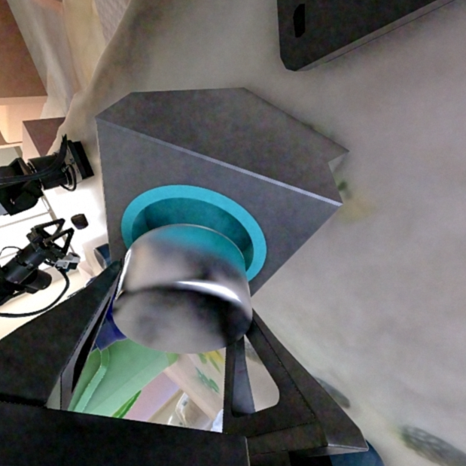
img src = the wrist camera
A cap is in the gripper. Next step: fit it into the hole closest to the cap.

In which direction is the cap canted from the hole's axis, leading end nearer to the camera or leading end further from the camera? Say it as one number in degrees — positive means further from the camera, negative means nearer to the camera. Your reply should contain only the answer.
+8
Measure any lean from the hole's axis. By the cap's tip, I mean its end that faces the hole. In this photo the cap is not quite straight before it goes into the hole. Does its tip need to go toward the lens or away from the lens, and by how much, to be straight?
Toward the lens, 8°
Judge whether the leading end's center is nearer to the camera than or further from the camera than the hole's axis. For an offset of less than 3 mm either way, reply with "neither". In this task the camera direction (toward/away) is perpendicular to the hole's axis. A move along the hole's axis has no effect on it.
Further
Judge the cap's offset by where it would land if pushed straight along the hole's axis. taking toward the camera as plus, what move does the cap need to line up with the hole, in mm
+8.0 mm
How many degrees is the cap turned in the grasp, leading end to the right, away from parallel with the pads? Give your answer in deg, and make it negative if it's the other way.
0
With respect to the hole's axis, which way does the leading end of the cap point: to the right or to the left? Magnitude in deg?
10 deg left
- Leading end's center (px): (184,271)
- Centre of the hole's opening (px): (190,251)
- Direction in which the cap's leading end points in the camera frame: [0.03, -0.70, 0.71]
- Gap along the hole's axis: 9.5 mm
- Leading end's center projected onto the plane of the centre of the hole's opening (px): (188,259)
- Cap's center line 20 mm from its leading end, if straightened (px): (176,299)
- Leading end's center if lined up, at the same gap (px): (186,263)
